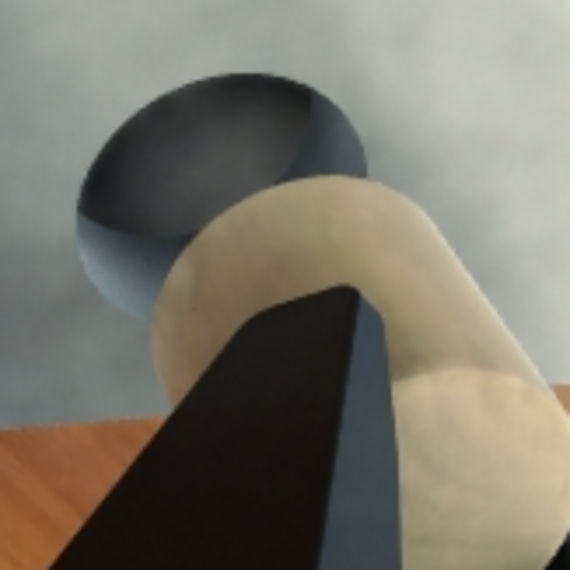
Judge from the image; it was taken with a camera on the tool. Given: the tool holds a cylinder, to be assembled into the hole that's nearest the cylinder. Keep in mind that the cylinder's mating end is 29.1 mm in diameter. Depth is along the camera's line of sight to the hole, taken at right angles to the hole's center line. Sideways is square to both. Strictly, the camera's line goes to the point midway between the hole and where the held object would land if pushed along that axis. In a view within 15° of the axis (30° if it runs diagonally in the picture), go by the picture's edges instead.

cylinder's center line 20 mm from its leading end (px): (378, 442)
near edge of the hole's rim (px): (164, 93)
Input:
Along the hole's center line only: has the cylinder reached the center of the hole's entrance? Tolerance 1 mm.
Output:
no
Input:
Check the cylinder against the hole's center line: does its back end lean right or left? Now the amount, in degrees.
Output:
1 degree right
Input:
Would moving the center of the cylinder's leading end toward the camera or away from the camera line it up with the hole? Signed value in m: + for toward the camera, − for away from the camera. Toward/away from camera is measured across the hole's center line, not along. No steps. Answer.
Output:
0.0016
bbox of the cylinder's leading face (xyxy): [149, 173, 446, 434]
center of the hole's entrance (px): (225, 206)
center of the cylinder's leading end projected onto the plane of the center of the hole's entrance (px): (247, 209)
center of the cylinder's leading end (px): (301, 308)
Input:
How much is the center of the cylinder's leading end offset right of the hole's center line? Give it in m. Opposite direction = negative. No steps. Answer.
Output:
0.0018
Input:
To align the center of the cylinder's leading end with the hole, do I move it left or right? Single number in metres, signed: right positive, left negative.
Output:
-0.0018
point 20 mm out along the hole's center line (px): (286, 321)
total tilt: 1 degree
